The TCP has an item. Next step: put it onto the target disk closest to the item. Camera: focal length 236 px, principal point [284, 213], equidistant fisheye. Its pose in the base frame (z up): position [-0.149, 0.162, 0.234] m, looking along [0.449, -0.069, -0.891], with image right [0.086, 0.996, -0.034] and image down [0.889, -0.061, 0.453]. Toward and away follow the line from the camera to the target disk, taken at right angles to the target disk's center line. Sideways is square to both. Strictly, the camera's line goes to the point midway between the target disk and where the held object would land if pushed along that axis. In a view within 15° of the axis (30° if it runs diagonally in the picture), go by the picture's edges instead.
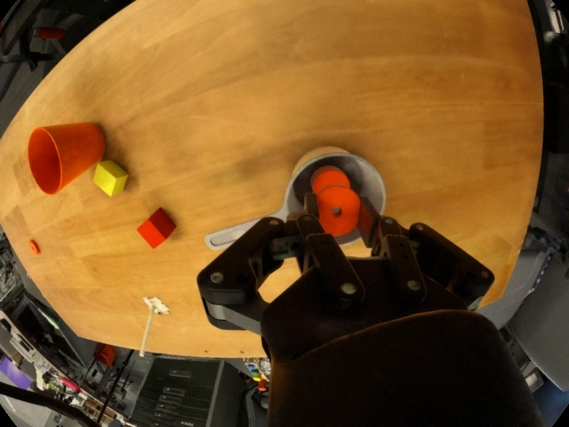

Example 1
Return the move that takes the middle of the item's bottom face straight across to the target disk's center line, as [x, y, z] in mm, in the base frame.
[5.4, 5.4, 0.0]
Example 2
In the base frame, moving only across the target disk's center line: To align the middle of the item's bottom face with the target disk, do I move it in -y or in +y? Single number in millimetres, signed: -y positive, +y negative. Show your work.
Move right ≈ 3.3 mm, along [-0.33, 0.94, 0.00]
Move away from the camera ≈ 6.9 mm, along [0.94, 0.33, 0.00]
y: 3.3 × 0.94 + 6.9 × 0.33 = 5.4 mm
Answer: -5.4
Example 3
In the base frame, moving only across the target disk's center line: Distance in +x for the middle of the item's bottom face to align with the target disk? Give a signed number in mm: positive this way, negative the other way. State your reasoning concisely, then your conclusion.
Move right ≈ 3.3 mm, along [-0.33, 0.94, 0.00]
Move away from the camera ≈ 6.9 mm, along [0.94, 0.33, 0.00]
x: 3.3 × -0.33 + 6.9 × 0.94 = 5.4 mm
Answer: 5.4
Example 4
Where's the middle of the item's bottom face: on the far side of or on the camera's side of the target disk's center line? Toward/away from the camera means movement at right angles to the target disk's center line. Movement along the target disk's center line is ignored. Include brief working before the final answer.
Leading end at [335, 208], target disk at [331, 188]
Gap along the axis ≈ 53.4 mm
Pushed straight on, it lands at [326, 183]
Its miss has a component of 6.7 px towards the camera
Scale that way ≈ 0.97 px/mm
Offset = 6.7 / 0.97 = 6.9 mm
Answer: camera's side
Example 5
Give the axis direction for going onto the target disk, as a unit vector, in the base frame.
[0.00, 0.00, -1.00]
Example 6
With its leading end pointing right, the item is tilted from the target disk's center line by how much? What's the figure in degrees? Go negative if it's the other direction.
-5
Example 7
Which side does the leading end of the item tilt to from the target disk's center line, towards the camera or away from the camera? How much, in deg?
away, 10 degrees
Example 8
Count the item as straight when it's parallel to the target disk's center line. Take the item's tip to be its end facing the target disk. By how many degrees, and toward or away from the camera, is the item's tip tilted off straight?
10 degrees, away from the camera.
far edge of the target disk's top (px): [337, 204]
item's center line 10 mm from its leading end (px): [337, 211]
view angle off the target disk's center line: 23 degrees
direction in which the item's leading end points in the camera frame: [0.02, -0.28, 0.96]
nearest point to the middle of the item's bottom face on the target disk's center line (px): [341, 214]
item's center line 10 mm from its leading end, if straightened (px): [337, 214]
